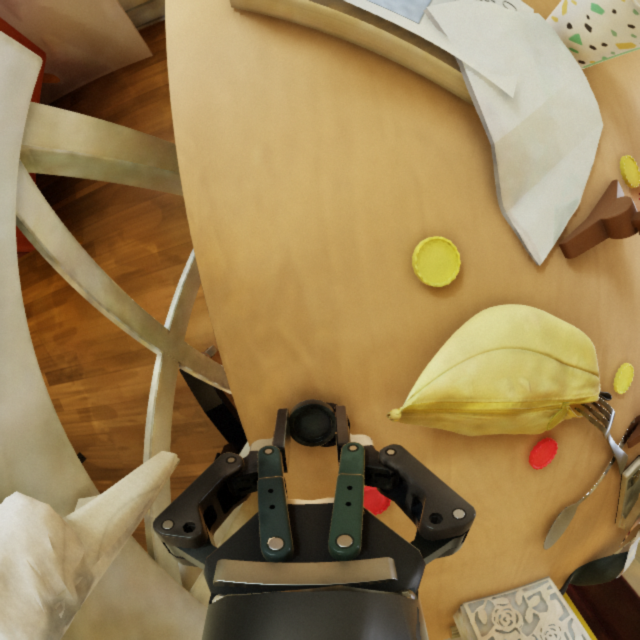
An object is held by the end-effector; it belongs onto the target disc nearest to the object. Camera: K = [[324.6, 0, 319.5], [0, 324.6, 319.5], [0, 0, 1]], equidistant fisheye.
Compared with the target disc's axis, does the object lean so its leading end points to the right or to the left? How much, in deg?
1 degree left
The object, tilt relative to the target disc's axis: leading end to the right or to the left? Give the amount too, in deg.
1 degree left
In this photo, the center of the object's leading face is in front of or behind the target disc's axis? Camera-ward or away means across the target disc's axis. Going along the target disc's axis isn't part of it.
in front
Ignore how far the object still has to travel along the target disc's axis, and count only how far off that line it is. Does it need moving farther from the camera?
Yes.
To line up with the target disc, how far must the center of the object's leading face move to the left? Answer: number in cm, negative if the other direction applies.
-0.9
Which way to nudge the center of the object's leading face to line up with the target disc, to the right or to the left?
right
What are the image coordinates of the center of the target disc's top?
[326, 427]
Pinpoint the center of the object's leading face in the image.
[312, 420]
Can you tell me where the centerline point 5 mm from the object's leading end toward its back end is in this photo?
[312, 424]
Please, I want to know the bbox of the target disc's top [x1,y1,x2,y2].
[302, 407, 350, 447]
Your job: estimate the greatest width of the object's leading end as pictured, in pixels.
49
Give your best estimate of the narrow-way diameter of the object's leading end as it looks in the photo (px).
42
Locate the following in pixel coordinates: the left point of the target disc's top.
[302, 429]
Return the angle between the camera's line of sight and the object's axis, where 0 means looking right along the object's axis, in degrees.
29
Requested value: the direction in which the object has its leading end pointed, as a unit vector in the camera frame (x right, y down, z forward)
[-0.05, -0.19, 0.98]
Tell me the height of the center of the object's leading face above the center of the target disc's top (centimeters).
0.3
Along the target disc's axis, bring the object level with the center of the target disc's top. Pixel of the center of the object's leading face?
[312, 418]
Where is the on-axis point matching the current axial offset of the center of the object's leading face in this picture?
[326, 430]
